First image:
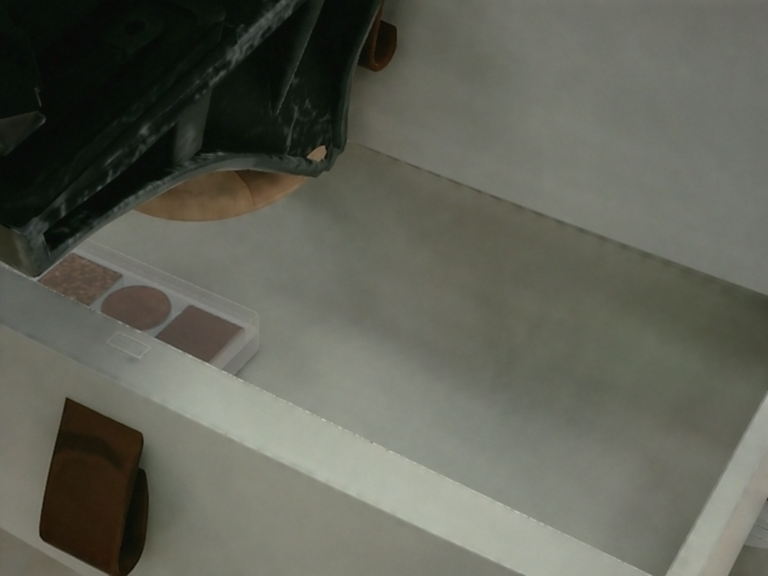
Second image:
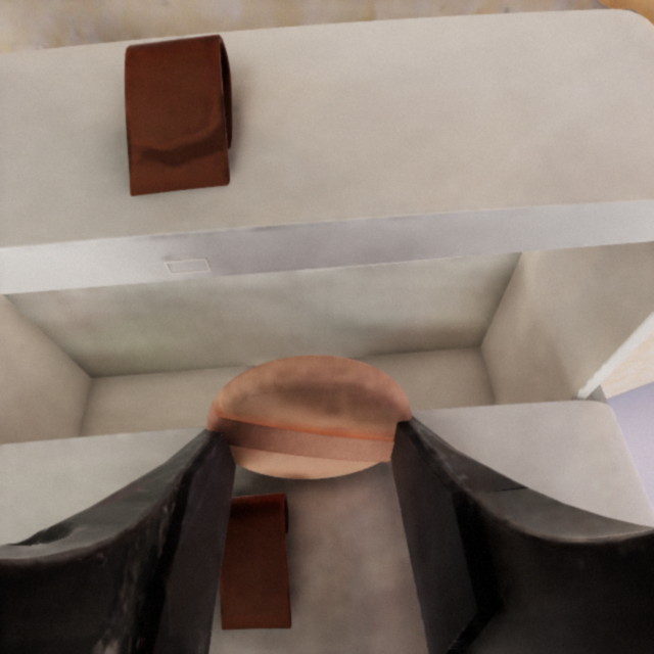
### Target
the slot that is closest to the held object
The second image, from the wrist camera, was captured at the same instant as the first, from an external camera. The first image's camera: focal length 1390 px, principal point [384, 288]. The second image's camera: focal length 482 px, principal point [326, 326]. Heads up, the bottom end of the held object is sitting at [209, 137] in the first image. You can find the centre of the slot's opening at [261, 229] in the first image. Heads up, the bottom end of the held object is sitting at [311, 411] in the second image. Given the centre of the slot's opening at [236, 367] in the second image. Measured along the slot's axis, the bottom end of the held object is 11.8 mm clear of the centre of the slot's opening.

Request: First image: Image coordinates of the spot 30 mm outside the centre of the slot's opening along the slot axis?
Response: [260, 119]

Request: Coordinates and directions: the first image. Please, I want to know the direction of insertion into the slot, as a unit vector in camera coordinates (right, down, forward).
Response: [-0.05, 0.76, 0.65]

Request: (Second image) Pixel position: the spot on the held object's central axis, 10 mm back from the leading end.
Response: [312, 442]

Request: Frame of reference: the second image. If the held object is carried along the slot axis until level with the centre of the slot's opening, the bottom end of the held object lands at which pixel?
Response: [309, 376]

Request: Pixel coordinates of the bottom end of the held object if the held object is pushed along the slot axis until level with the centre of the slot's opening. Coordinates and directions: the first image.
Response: [210, 178]

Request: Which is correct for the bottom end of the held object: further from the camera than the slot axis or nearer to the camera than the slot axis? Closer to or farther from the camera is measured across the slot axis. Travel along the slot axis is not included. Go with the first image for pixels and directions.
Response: further

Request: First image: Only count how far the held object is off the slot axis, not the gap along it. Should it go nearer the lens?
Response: Yes

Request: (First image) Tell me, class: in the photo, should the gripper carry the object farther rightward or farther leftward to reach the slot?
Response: It should carry it farther rightward.

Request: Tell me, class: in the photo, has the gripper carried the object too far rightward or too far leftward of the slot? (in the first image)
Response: It has carried it too far leftward.

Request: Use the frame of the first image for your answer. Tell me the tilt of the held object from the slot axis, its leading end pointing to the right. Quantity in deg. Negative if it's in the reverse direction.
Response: 5

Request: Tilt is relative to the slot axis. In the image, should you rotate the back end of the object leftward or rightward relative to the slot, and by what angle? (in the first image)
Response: Rightward, 5°

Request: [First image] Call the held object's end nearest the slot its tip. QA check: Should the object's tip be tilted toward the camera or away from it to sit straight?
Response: The tip should be tilted 8° toward the camera.
